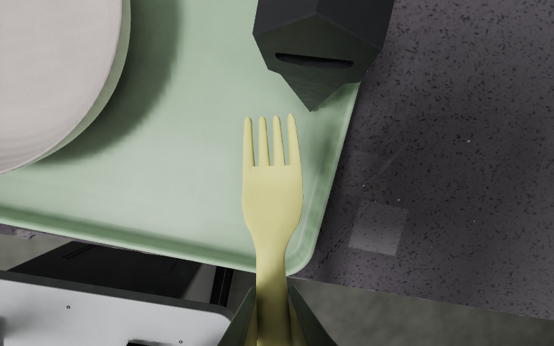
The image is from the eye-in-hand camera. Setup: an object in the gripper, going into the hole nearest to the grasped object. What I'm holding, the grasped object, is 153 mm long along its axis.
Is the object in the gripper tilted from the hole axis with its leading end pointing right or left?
left
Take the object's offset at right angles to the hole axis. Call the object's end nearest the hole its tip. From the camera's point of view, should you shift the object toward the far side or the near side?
The near side
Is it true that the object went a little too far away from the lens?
Yes
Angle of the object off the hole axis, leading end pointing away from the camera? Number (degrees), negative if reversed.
-1
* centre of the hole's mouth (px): [312, 62]
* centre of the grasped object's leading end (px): [269, 115]
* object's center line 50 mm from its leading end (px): [274, 229]
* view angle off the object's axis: 80°
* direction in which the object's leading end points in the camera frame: [-0.04, -0.99, -0.12]
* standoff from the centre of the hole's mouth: 21.5 mm
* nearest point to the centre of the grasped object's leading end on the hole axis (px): [300, 119]
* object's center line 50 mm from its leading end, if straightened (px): [246, 228]
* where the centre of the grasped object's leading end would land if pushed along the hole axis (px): [279, 62]
